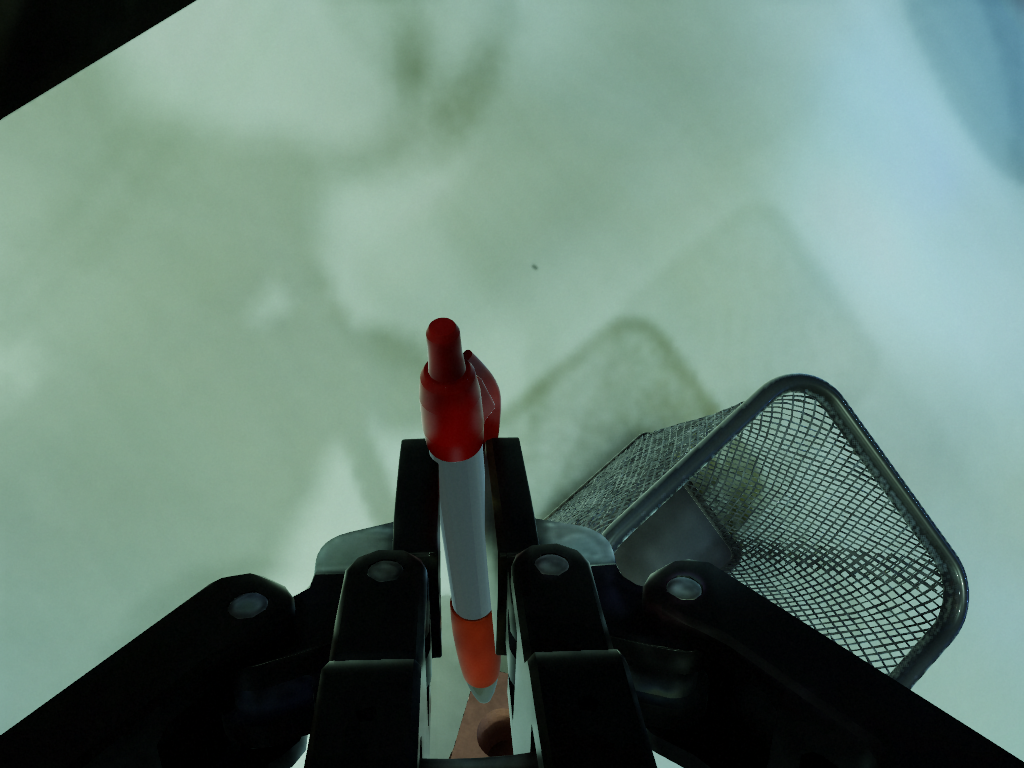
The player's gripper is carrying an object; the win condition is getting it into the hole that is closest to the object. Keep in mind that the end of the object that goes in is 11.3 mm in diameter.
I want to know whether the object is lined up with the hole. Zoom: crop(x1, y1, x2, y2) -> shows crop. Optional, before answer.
crop(390, 598, 560, 768)
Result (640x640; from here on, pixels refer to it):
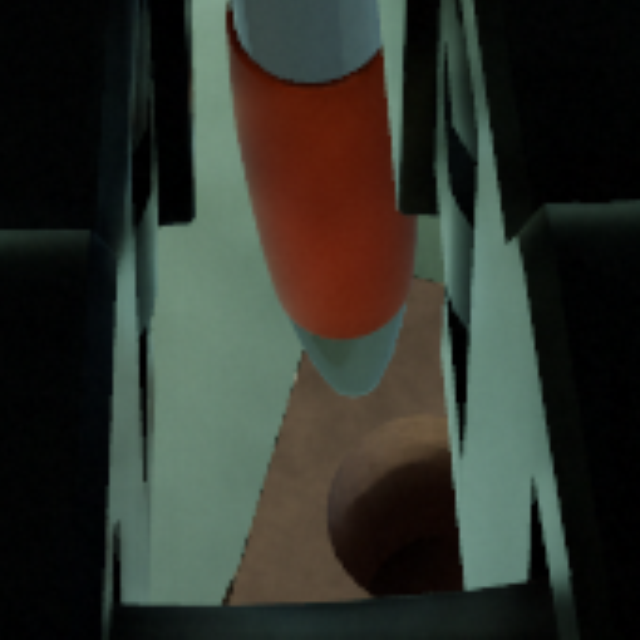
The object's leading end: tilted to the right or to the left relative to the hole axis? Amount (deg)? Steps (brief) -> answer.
Leading end at (354, 370)
50 mm back along its center line: (318, 50)
If it were straight, that would be at (284, 74)
The difference has a component of 38.5 px to the right
At about 15.92 px/mm, that's 38.5 / 15.92 = 2.4 mm
Its tail end leans asin(2.4 / 50) = 3° that way, so its leading end points to the left
So: 3 degrees left
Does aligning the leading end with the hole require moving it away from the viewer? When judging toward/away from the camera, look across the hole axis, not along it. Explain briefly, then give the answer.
Leading end at (354, 370), hole at (419, 509)
Gap along the axis ≈ 24.5 mm
Pushed straight in, it lands at (381, 484)
Its miss has a component of 34.5 px away from the viewer
Scale that way ≈ 12.61 px/mm
Offset = 34.5 / 12.61 = 2.7 mm
So: No
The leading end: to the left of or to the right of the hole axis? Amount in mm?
2.5 mm left
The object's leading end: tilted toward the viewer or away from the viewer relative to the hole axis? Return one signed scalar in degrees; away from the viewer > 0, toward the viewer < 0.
-1
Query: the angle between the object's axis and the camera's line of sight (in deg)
23
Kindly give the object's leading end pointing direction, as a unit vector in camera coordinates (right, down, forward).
[0.02, 0.68, 0.74]
